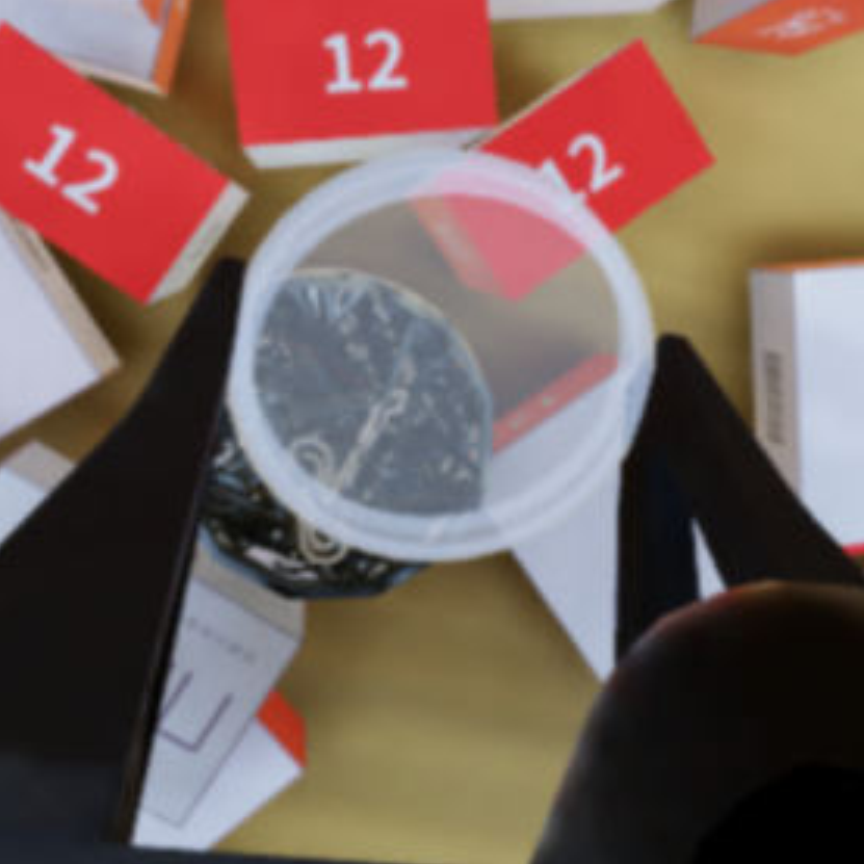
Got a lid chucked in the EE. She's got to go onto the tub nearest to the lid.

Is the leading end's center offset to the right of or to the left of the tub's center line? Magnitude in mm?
14.2 mm right
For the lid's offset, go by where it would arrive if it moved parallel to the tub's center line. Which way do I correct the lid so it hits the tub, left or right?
left
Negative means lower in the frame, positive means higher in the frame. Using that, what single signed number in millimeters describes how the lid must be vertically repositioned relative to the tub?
-14.2 mm
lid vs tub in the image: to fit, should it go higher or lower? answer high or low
low
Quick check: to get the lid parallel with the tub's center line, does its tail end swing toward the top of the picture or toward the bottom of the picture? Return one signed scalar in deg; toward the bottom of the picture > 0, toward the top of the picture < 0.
-16
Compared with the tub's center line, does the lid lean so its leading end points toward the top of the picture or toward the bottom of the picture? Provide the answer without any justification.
up
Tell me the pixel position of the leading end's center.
(438, 354)
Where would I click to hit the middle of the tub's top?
(332, 441)
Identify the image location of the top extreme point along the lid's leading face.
(445, 148)
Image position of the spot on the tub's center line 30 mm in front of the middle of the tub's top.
(336, 483)
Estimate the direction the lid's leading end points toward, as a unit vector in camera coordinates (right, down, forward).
[-0.13, -0.40, 0.91]
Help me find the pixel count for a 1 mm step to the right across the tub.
6.8
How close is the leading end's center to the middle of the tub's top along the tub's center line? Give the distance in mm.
Hard to tell when looking along the axis: roughly 9 to 28 mm. A look from the side would help.
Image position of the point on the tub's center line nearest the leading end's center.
(334, 461)
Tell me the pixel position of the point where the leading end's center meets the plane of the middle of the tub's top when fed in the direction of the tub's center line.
(427, 344)
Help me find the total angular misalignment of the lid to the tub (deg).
16
